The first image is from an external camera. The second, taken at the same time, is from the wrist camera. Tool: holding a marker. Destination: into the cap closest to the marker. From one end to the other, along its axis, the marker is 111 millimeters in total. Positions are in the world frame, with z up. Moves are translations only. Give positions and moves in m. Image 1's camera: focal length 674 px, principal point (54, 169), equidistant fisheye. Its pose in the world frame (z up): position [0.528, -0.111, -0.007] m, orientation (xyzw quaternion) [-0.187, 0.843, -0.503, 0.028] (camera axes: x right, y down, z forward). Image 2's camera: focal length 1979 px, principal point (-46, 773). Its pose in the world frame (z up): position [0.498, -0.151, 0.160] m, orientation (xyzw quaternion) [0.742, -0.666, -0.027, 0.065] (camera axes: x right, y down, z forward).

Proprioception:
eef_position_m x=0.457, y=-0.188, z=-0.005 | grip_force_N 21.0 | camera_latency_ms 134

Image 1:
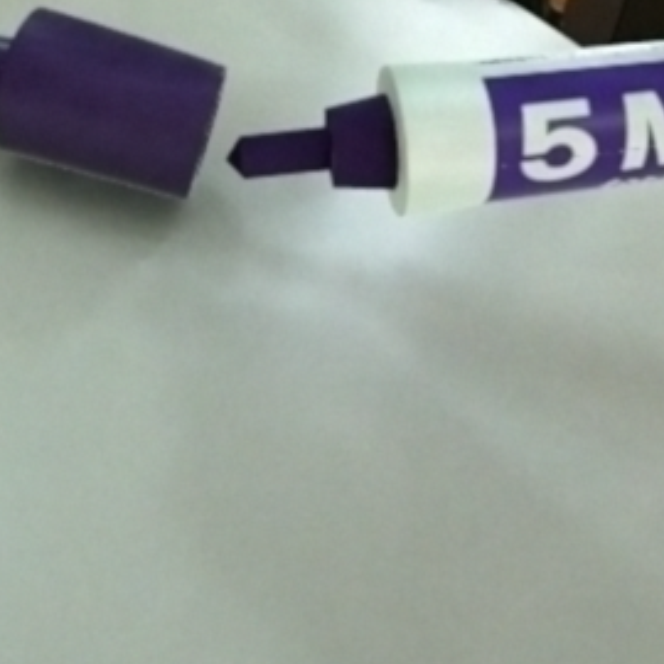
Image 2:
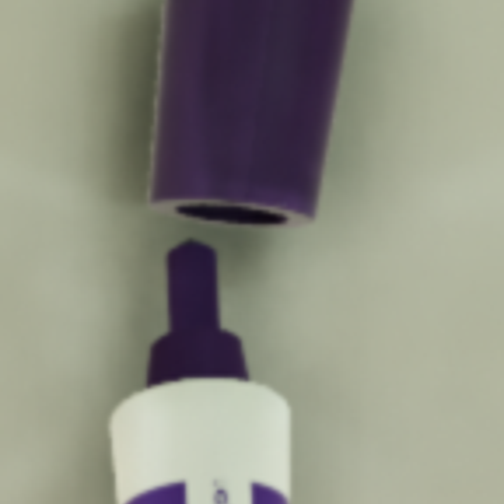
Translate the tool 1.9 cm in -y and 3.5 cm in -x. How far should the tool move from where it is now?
x=-0.035, y=-0.019, z=0.000
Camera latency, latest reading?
134 ms
